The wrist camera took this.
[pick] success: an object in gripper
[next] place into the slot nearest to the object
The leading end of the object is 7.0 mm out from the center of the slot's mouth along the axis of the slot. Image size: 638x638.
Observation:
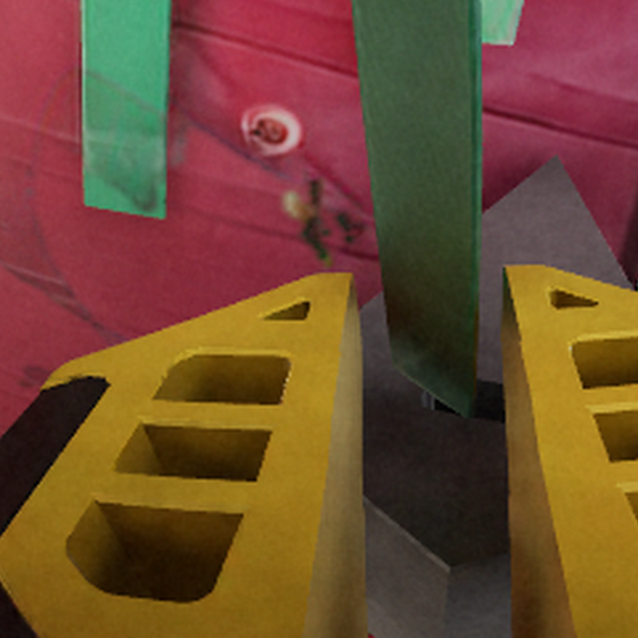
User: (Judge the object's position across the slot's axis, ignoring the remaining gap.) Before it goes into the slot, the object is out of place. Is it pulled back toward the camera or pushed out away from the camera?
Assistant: Pulled back
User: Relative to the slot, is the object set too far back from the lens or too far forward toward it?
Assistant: Too far forward toward the lens, 4.7 mm.
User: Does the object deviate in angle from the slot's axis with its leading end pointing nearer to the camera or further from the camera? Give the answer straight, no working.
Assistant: further
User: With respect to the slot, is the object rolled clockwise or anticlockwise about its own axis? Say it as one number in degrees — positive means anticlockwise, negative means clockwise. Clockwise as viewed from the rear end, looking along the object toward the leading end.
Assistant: -30.9
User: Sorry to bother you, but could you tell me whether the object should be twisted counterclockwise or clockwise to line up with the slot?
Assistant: Counterclockwise
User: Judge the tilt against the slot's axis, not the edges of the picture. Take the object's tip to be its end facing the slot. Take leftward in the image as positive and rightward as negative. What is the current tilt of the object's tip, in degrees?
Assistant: -3.9°
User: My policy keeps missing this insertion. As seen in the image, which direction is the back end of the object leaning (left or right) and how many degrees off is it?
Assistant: Left, 3.9 degrees
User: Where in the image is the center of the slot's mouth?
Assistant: [496, 401]
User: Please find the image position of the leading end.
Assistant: [432, 391]
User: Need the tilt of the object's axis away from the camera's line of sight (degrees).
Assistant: 34.6°
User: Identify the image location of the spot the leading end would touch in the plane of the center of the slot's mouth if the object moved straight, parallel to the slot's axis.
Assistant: [431, 424]
